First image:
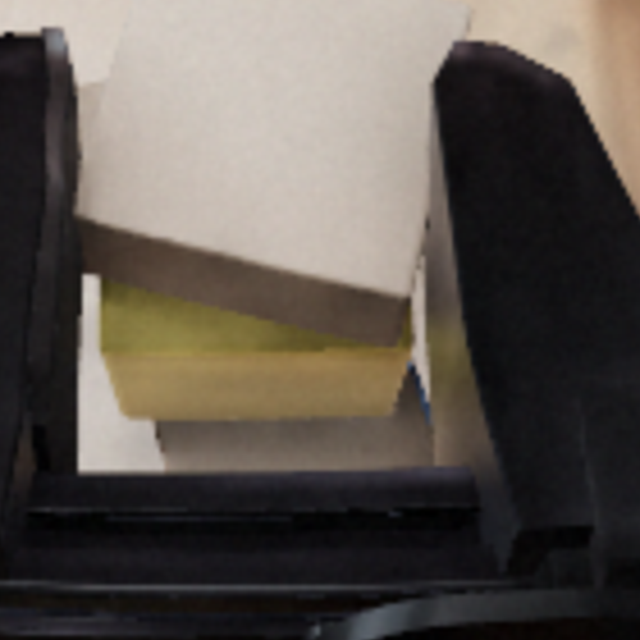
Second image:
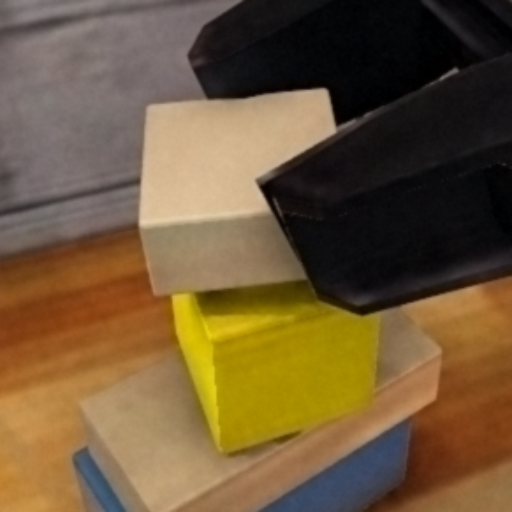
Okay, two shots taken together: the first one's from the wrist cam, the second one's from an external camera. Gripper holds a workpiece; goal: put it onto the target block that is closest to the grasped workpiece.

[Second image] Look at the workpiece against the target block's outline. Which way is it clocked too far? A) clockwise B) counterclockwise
A
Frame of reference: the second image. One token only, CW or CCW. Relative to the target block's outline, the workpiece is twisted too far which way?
CW
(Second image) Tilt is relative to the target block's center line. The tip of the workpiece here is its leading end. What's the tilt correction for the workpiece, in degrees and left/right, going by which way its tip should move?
3° left
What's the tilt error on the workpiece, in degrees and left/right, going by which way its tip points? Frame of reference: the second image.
3° right
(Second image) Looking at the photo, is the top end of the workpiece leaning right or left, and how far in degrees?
Left, 3°
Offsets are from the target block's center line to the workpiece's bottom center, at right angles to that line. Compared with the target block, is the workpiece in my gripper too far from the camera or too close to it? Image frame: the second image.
It's too far from the camera.
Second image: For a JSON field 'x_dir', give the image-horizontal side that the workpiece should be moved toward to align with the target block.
right
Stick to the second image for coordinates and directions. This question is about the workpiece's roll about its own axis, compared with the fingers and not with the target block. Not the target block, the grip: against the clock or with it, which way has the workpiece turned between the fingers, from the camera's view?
with
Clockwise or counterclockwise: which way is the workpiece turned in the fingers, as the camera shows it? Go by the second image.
clockwise
